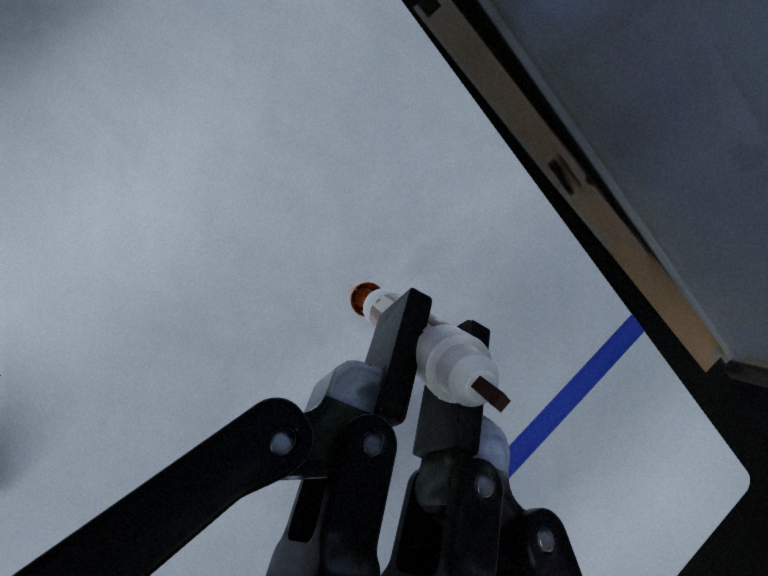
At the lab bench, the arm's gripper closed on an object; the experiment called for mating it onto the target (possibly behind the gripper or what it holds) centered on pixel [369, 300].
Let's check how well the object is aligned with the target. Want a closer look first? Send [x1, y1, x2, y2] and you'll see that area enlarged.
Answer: [320, 260, 420, 360]
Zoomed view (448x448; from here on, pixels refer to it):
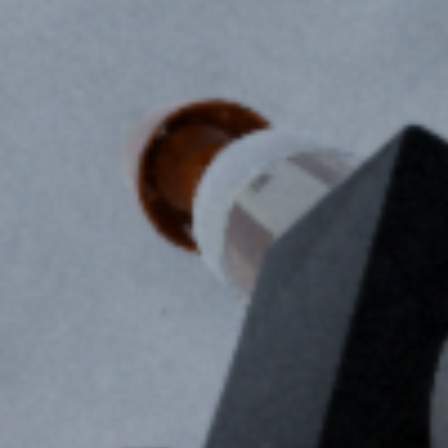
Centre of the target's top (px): (223, 182)
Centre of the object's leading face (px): (278, 213)
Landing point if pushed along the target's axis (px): (241, 193)
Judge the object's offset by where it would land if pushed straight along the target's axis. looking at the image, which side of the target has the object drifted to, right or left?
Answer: right
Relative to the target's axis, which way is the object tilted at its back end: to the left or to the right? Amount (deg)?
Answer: 2° left
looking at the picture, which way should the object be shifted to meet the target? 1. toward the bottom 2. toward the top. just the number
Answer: 2
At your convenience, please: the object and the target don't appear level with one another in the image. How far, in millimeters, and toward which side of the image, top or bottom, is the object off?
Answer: Toward the bottom, 1.3 mm
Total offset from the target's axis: 0.24 cm
